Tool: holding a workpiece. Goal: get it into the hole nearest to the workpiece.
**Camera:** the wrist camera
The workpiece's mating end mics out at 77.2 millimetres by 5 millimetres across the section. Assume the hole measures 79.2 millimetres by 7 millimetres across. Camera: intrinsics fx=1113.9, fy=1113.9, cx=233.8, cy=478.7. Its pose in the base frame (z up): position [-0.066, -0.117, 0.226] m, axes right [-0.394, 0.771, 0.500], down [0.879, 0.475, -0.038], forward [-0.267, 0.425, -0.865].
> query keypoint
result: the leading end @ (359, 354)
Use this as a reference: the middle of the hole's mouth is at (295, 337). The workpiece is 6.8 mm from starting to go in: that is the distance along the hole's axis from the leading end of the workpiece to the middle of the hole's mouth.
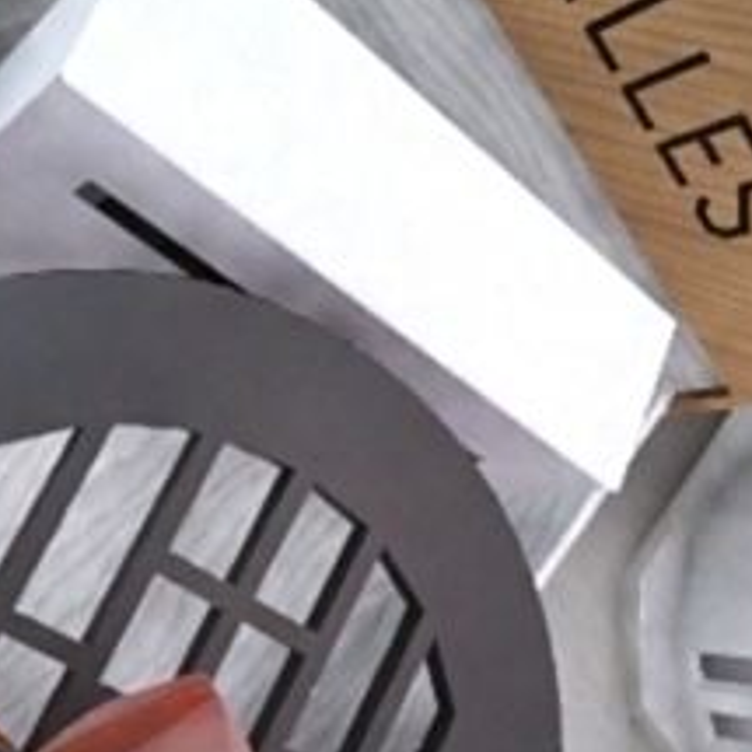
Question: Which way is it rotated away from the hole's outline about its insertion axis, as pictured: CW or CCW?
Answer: CCW
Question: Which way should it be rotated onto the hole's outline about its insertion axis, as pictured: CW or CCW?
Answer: CW
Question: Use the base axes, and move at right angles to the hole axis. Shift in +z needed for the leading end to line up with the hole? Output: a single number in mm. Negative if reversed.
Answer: -22.0
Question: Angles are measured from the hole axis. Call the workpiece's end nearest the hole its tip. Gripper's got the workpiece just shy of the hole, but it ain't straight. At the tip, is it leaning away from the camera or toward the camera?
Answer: Toward
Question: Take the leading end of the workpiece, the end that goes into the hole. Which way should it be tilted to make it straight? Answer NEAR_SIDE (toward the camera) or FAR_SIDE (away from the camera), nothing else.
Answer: FAR_SIDE
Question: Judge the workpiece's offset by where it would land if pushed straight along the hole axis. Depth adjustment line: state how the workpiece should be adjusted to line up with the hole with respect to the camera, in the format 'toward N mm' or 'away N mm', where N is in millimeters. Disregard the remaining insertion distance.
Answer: away 19.5 mm
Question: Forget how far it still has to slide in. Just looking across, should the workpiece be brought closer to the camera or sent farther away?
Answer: farther away
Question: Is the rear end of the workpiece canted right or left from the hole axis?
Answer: Left
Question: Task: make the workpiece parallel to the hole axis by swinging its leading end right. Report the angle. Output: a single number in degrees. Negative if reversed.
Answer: -3.5
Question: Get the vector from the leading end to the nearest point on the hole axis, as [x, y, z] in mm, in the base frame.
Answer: [0.0, 0.0, -22.0]
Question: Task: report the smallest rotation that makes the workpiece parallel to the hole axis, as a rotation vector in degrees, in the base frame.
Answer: [0, -7, 0]
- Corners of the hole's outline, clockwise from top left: (92, 206), (110, 194), (470, 451), (445, 453)
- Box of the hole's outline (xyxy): [92, 194, 470, 453]
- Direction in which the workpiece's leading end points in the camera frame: [0.46, -0.87, 0.17]
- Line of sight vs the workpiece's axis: 71.7°
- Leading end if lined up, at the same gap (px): (279, 372)
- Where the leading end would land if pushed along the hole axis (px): (375, 316)
